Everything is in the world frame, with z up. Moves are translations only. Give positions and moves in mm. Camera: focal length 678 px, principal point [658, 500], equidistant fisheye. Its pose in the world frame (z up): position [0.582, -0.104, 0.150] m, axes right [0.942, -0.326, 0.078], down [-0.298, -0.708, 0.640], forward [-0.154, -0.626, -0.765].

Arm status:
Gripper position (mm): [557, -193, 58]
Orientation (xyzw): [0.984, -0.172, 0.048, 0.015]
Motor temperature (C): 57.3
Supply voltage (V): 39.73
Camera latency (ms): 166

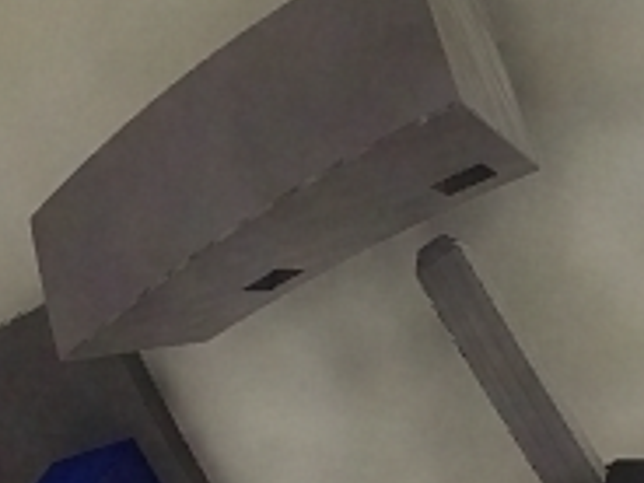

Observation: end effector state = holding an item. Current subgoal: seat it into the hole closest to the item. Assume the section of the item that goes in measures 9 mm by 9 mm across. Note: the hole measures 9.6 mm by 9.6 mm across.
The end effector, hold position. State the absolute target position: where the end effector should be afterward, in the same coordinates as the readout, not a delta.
[557, -193, 58]
